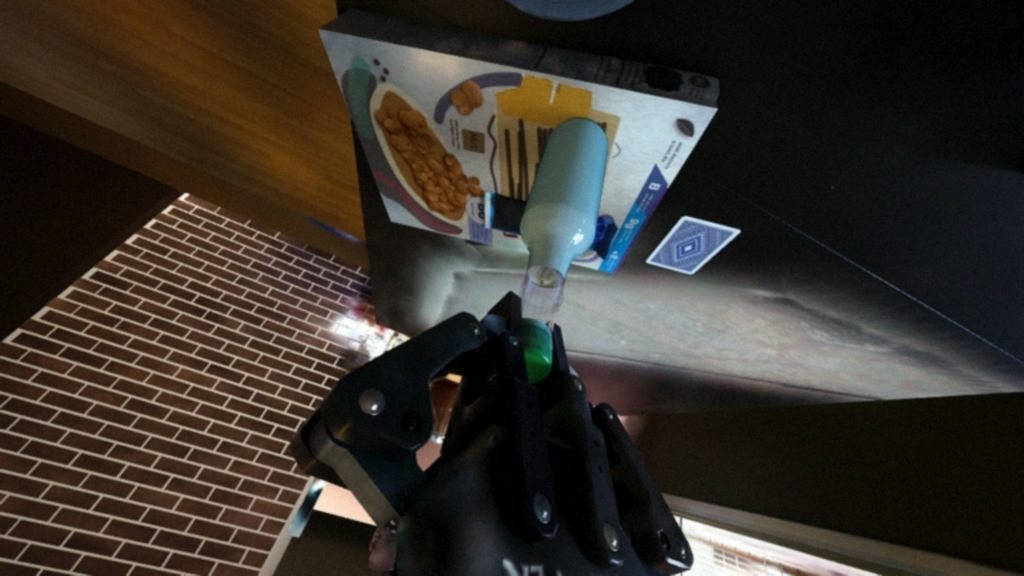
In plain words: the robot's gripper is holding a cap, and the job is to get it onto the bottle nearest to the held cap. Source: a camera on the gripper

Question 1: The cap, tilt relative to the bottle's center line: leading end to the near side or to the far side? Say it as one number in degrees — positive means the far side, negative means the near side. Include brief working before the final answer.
If it were straight, the cap would be seen about 68° from end-on
It's seen about 45° from end-on
Its back end leans 68 - 45 = 23° to the near side, so its leading end points to the far side
So: 23
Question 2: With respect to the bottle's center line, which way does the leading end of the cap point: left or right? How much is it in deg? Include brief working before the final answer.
Leading end at (526, 336)
10 mm back along its center line: (525, 350)
If it were straight, that would be at (521, 354)
The difference has a component of 3.0 px right
At about 2.03 px/mm, that's 3.0 / 2.03 = 1.5 mm
Its back end leans asin(1.5 / 10) = 9° that way, so its leading end points left
So: Left, 9°
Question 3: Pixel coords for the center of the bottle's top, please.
(533, 326)
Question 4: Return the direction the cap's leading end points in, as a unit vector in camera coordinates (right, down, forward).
[0.08, -0.59, 0.80]
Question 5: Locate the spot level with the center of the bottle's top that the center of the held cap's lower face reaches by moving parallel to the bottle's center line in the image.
(529, 325)
